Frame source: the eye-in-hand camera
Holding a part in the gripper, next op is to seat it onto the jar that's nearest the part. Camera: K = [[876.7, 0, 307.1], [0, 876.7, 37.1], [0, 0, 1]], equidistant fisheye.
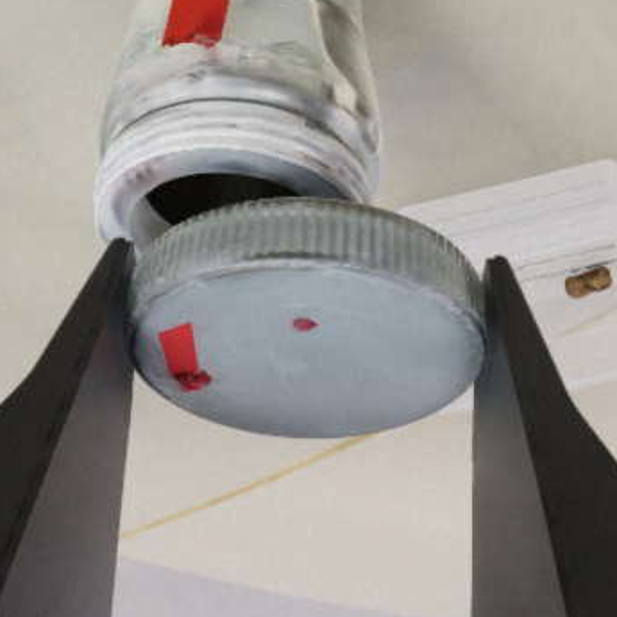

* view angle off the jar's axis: 54 deg
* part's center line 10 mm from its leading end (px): (304, 364)
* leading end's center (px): (306, 306)
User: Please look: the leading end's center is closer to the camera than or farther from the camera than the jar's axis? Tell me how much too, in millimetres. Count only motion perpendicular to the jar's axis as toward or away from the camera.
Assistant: closer, 3 mm
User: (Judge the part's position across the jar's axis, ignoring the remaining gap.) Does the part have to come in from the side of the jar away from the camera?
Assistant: No
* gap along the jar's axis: 14 mm
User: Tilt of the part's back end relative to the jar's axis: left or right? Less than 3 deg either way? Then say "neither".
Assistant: neither
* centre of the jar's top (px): (229, 238)
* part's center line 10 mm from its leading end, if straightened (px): (304, 365)
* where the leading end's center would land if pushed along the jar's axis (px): (309, 231)
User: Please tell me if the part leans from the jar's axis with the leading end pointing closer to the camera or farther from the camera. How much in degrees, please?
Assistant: farther, 1 deg
